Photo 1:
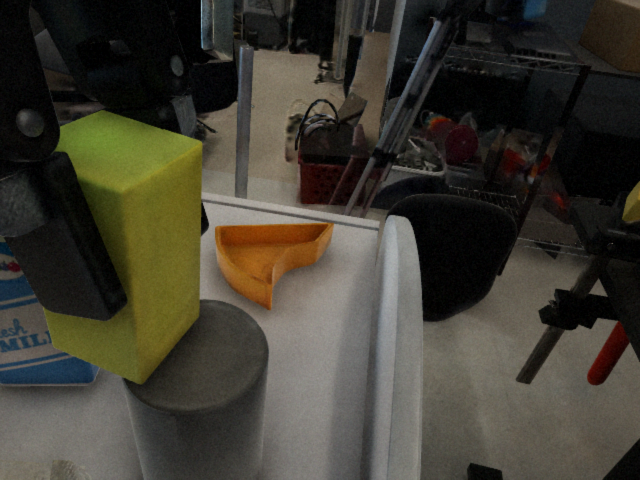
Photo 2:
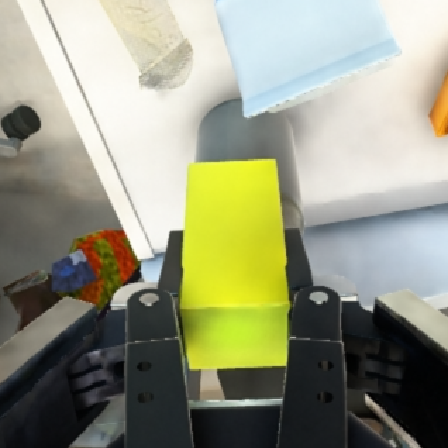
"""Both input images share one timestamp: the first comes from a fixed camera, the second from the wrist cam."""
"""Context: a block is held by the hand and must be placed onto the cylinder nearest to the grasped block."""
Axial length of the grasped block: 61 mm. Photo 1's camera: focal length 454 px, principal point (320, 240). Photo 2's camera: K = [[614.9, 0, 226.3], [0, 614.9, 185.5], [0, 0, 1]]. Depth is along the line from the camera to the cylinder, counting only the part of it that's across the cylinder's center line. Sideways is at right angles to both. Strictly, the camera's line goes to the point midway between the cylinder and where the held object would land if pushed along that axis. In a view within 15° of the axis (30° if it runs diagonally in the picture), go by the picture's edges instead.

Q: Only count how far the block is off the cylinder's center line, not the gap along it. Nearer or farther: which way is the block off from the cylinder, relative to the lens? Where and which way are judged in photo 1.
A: Farther

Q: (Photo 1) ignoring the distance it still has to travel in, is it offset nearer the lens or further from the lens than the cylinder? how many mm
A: further from the lens, 9.8 mm

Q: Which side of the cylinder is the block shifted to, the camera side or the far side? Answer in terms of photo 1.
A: The far side, 9.8 mm.

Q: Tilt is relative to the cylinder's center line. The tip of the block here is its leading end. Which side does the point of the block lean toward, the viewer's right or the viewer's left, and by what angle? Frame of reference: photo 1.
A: The viewer's left, 3°

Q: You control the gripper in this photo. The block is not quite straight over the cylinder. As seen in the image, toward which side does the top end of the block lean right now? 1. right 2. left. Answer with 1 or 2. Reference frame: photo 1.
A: 1

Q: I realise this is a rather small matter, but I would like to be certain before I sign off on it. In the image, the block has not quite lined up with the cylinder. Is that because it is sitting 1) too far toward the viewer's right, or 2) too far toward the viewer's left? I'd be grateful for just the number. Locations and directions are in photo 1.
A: 2
